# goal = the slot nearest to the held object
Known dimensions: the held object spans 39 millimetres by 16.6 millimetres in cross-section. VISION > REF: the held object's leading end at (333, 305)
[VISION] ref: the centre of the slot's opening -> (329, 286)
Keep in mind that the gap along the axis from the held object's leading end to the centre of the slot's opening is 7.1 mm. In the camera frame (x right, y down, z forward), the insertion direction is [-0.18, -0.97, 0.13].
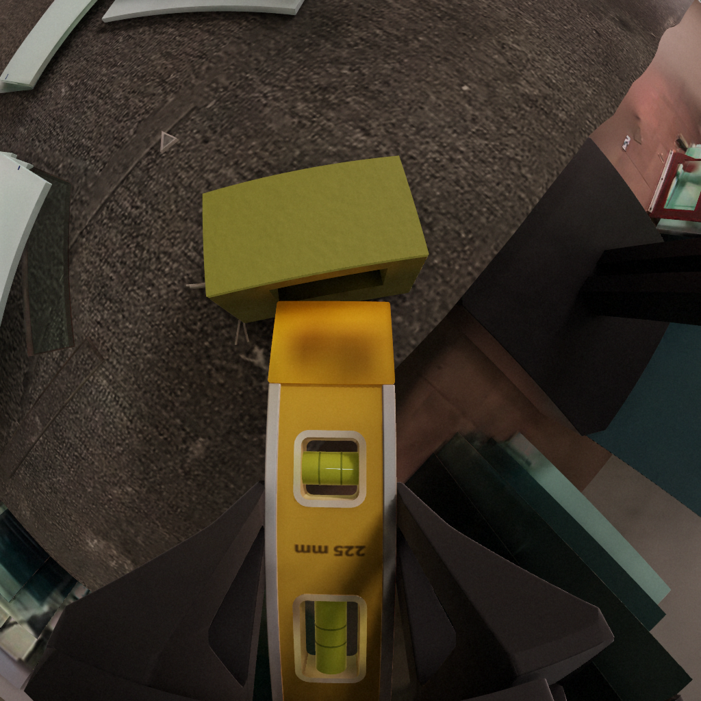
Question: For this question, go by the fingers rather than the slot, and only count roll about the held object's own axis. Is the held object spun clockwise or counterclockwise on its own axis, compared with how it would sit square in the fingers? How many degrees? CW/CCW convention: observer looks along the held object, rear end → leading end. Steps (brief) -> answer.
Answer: Across its leading end, its midline runs from (279, 305) to (388, 306)
Square in the fingers, that would run from (278, 304) to (388, 307)
So it's rolled about 2° counterclockwise
Final answer: 2° counterclockwise

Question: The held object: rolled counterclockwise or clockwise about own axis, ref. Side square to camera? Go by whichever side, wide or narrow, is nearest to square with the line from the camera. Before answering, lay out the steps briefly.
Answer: Across its leading end, its midline runs from (279, 305) to (388, 306)
Square to the camera, that would run from (278, 304) to (388, 307)
So it's rolled about 2° counterclockwise
Final answer: counterclockwise

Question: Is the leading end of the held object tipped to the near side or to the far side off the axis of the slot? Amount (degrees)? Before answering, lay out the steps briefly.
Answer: If it were straight, the held object would be seen about 75° from end-on
It's seen about 65° from end-on
Its rear end leans 75 - 65 = 10° to the near side, so its leading end points to the far side
Final answer: 10° to the far side

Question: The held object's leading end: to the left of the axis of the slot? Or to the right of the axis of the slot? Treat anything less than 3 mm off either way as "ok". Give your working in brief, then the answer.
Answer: Leading end at (333, 305), slot at (329, 286)
Gap along the axis ≈ 7.1 mm
Pushed straight in, it lands at (330, 286)
Its miss has a component of 0.5 px right
Scale that way ≈ 2.8 px/mm
Offset = 0.5 / 2.8 = 0.2 mm
Final answer: ok

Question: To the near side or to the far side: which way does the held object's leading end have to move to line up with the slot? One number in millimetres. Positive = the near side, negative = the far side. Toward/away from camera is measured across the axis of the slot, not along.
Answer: -0.1

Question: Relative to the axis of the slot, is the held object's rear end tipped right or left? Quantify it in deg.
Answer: 11° left

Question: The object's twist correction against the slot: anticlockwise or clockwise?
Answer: The twist correction is anticlockwise.

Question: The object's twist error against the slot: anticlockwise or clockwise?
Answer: The twist error is clockwise.

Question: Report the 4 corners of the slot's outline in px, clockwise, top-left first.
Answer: (268, 290), (387, 268), (383, 285), (279, 304)

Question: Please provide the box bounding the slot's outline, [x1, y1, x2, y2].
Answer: [268, 268, 387, 304]

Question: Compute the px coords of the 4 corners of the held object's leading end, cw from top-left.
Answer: (277, 300), (390, 301), (387, 311), (280, 310)

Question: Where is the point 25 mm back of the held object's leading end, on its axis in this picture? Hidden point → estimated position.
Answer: (332, 374)

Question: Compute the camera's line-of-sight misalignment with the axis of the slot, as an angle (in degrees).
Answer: 72
